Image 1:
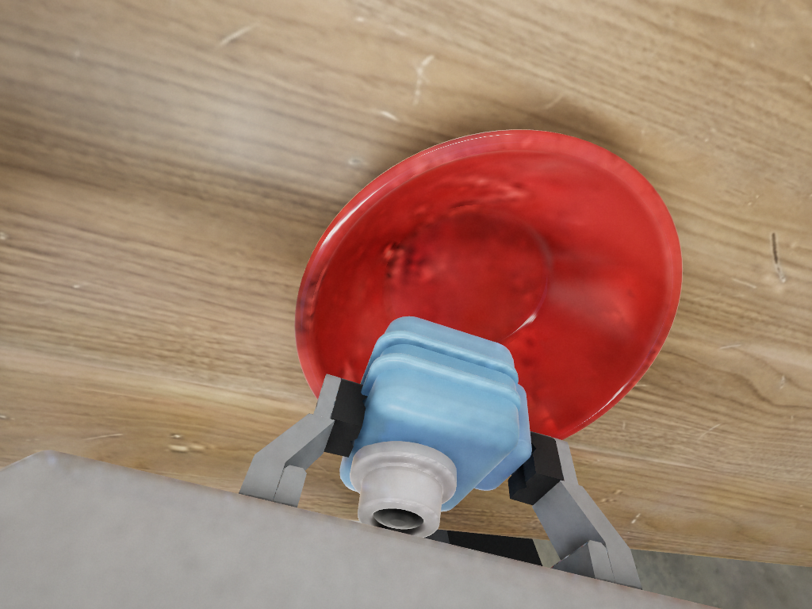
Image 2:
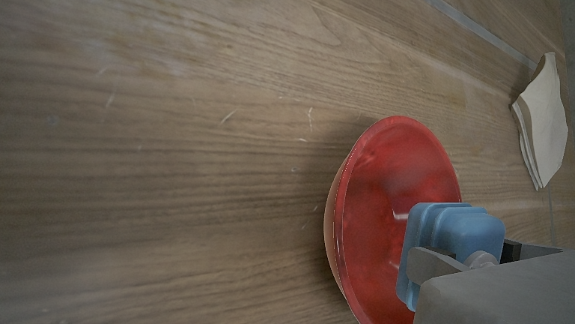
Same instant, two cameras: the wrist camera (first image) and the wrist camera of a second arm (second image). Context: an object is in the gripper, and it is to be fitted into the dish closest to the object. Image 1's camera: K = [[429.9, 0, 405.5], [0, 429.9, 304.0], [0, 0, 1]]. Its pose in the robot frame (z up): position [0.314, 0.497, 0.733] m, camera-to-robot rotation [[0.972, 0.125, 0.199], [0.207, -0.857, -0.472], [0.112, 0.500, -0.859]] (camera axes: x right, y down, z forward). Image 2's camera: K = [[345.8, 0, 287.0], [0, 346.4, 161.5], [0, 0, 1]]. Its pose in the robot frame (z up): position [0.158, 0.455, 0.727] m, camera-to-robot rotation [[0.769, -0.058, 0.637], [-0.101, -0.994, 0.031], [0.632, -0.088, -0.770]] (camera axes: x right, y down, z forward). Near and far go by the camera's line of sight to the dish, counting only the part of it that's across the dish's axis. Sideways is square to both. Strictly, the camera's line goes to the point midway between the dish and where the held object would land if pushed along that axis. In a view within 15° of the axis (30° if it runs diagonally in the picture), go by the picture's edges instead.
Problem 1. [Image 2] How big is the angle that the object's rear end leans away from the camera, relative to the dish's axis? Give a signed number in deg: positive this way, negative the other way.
-6

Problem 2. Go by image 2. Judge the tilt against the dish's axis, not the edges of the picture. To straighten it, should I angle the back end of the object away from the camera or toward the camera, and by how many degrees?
Away from the camera, 6 degrees

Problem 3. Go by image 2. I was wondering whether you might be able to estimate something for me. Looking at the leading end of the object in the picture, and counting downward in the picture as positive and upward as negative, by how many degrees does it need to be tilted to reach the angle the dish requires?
+16°

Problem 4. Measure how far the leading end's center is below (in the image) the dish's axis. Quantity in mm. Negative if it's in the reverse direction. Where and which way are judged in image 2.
+14

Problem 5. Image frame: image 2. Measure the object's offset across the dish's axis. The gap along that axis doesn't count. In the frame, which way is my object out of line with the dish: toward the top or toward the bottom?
bottom

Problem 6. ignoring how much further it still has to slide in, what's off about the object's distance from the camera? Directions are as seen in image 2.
it's too close

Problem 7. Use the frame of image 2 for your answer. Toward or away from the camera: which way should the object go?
Away from the camera

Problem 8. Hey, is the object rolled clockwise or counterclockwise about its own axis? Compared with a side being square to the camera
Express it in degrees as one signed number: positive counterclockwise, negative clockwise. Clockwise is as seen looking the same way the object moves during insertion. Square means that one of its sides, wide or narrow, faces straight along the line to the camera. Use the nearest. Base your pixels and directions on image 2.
+20

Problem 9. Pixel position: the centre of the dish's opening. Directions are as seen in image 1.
(493, 336)

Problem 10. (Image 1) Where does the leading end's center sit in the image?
(428, 377)

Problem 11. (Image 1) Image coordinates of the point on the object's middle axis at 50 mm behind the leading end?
(415, 514)

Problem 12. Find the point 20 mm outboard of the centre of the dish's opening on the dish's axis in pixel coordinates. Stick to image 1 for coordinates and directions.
(508, 364)

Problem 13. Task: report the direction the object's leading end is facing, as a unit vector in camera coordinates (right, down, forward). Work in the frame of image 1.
[0.11, -0.67, 0.74]

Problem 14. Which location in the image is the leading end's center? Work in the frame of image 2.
(423, 248)

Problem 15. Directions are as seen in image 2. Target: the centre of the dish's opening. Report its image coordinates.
(414, 226)

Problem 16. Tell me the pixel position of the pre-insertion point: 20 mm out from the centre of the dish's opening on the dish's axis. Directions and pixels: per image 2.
(440, 228)

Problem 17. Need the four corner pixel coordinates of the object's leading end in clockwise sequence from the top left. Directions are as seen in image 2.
(408, 203), (452, 202), (435, 287), (391, 297)

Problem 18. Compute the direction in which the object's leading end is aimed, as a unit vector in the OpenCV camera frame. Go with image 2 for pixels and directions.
[-0.50, -0.17, 0.85]

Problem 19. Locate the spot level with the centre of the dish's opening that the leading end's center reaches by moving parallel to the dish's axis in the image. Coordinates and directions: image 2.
(390, 244)

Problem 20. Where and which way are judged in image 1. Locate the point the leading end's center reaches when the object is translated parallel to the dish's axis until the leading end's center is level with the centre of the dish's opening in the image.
(419, 340)
